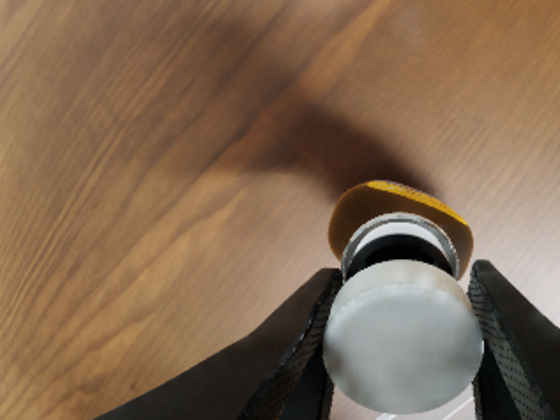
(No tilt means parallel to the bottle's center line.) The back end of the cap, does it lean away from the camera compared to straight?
Yes
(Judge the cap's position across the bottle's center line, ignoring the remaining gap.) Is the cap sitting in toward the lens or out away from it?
out
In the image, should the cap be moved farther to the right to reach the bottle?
No
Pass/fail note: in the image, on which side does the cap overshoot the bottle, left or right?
Right
